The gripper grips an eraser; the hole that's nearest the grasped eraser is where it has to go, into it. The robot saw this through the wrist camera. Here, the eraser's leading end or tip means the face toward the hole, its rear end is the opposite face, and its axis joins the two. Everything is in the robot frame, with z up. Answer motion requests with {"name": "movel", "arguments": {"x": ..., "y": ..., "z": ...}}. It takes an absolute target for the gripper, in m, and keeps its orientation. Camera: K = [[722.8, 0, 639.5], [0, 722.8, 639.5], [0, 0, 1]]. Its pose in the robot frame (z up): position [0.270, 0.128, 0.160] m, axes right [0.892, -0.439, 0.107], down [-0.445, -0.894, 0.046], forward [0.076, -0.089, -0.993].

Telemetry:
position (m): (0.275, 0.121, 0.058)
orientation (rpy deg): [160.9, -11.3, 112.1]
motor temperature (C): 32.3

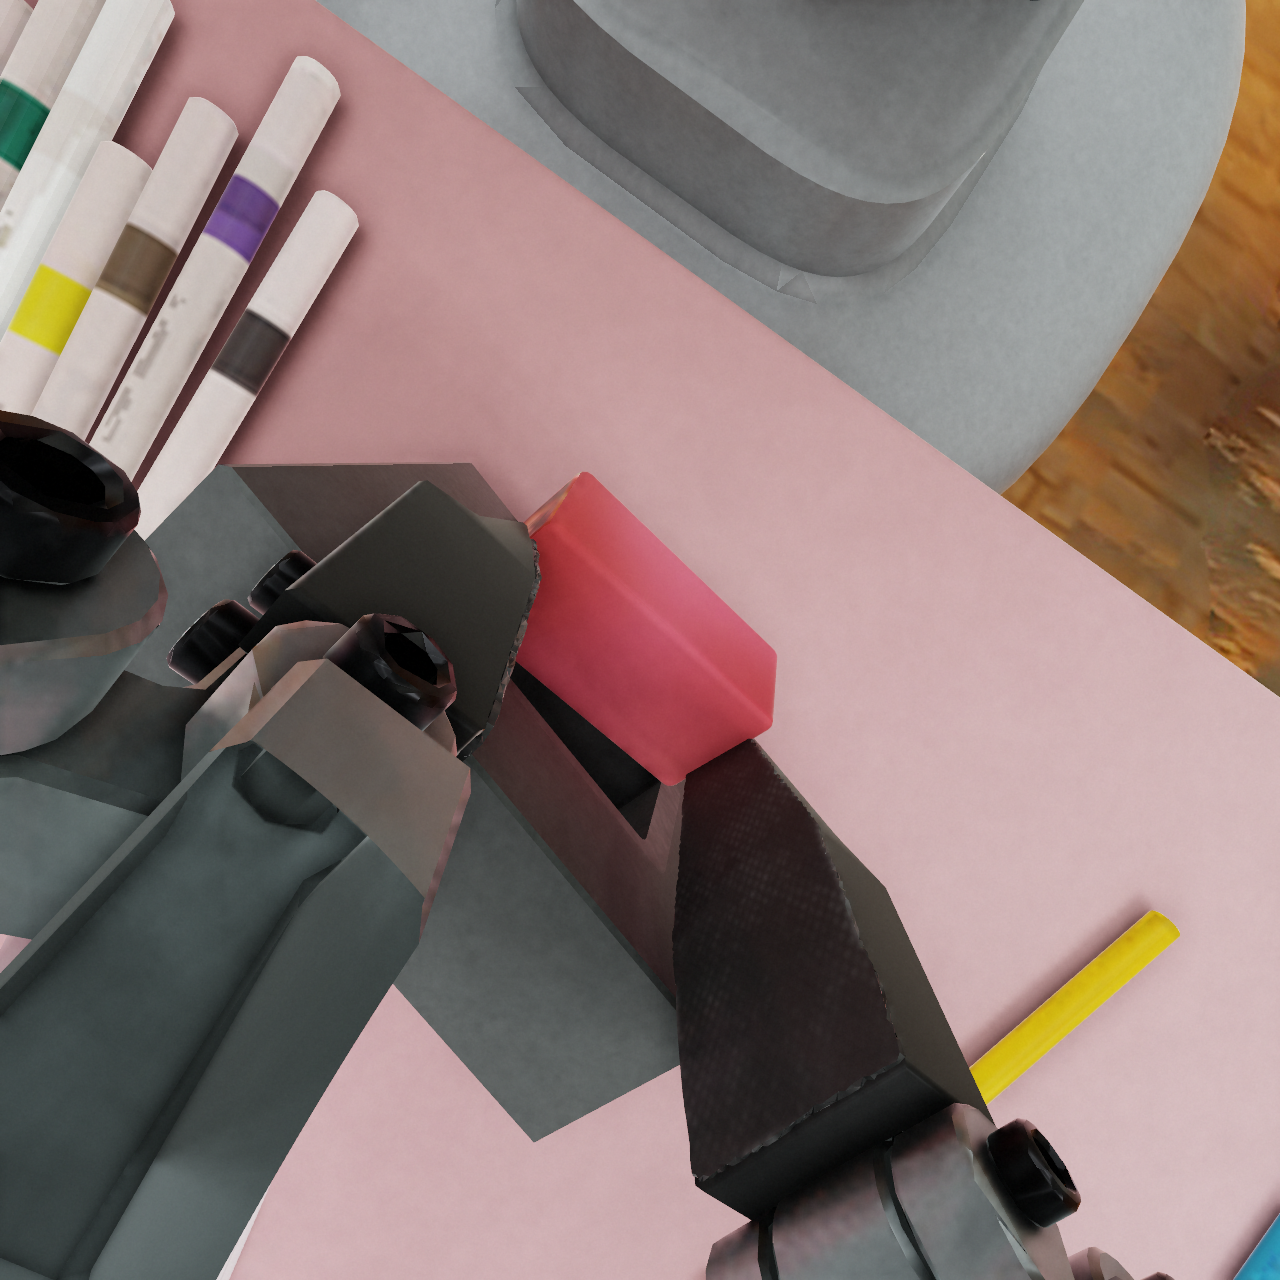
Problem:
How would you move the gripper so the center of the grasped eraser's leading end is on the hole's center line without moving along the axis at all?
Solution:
{"name": "movel", "arguments": {"x": 0.275, "y": 0.121, "z": 0.058}}
